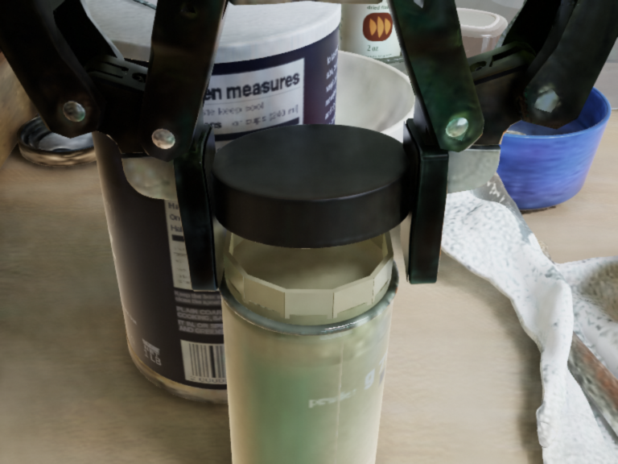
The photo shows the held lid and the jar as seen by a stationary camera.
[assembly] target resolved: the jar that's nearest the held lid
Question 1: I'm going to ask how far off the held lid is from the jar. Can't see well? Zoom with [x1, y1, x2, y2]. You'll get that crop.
[130, 50, 430, 350]
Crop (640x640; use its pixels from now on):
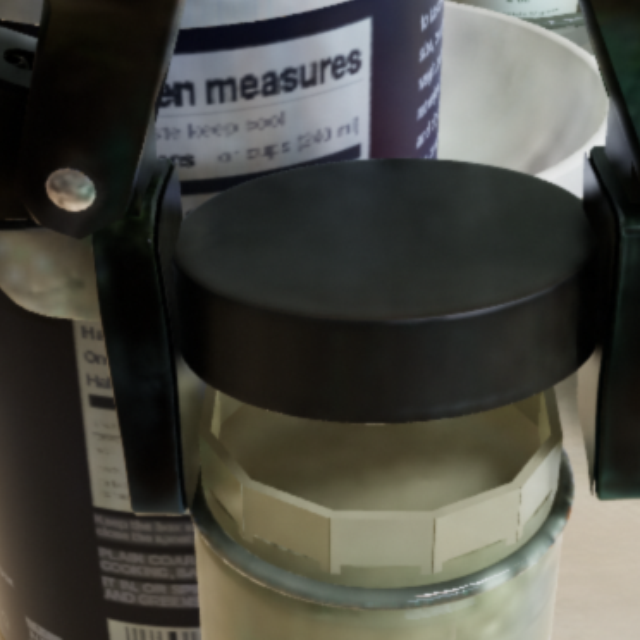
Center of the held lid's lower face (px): (389, 322)
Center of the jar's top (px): (379, 406)
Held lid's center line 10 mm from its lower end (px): (387, 243)
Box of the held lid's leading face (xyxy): [177, 241, 602, 425]
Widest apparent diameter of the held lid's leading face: 425 px
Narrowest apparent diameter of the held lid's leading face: 182 px
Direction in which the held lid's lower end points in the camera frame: [0.03, 0.88, 0.46]
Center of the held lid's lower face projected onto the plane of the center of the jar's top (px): (387, 393)
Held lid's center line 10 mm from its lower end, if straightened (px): (391, 247)

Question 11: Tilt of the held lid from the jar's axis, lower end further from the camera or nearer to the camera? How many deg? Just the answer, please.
Nearer, 6°

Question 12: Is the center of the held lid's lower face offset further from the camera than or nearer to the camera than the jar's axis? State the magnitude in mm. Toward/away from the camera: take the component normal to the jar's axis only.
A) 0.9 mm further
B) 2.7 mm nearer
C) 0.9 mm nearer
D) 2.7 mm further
D

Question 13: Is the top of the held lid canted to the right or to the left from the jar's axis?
Left

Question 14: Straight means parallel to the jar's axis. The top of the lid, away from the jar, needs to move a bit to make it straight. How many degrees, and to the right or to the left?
3° to the right
